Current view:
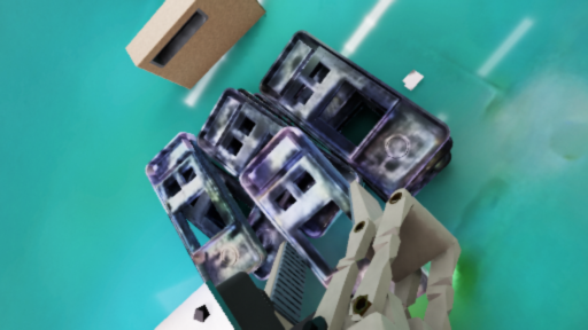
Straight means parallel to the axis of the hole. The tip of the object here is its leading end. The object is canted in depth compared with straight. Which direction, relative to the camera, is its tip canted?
Toward the camera
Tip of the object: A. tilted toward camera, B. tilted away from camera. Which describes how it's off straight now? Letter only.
A
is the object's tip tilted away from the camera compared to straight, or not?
no
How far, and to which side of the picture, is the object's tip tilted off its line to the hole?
6° to the left
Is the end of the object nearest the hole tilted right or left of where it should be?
left
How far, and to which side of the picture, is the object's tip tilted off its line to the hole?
6° to the left
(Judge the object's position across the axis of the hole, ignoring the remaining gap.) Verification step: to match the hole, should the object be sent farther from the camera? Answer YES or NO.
YES
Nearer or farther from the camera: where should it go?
farther
